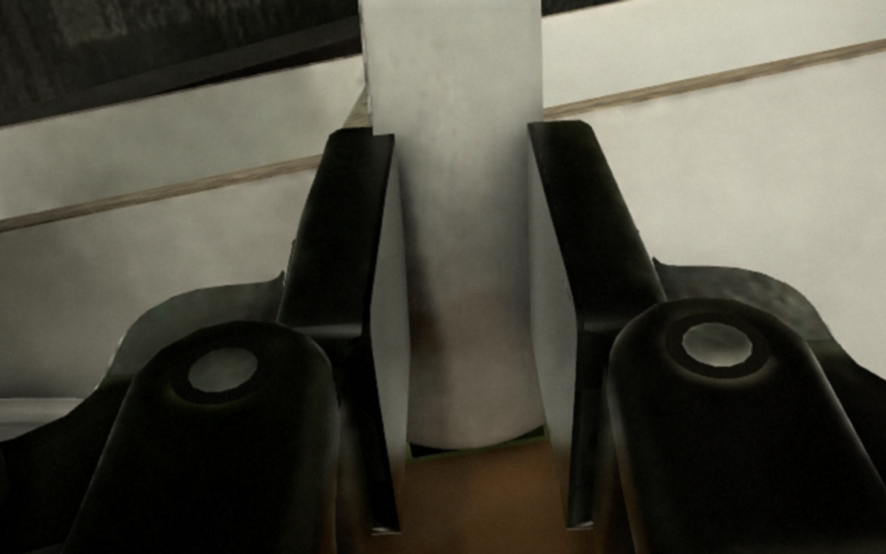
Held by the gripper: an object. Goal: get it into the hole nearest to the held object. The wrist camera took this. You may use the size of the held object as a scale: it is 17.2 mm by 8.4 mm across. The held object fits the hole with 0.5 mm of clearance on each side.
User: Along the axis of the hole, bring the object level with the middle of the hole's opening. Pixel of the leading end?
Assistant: [476, 457]
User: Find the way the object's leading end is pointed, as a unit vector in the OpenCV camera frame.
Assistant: [0.04, 0.93, 0.35]
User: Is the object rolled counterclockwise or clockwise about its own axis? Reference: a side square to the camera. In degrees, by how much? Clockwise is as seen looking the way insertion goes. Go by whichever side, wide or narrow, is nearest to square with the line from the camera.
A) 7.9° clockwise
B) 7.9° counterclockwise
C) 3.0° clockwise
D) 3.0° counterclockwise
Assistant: B
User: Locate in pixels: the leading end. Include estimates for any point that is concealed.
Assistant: [473, 442]
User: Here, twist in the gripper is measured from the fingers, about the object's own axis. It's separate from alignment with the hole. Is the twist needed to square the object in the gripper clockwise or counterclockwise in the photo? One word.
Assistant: clockwise
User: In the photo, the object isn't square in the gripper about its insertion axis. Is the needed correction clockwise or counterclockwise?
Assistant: Clockwise
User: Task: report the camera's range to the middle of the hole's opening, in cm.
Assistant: 11.0 cm
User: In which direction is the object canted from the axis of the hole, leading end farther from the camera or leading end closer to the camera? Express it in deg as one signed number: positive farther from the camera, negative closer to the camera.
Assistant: -1.0
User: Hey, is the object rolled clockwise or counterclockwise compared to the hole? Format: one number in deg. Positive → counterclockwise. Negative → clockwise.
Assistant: 7.0
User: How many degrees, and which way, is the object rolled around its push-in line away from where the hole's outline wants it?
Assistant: 7.0° counterclockwise.
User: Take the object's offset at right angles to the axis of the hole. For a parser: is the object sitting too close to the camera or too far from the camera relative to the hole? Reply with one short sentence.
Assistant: It is too close to the camera.
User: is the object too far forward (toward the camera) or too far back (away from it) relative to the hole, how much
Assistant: too far forward, 7.2 mm
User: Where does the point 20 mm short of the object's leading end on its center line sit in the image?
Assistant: [464, 284]
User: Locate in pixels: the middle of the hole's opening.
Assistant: [473, 428]
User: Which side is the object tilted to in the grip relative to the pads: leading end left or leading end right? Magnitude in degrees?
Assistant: 0.4° right
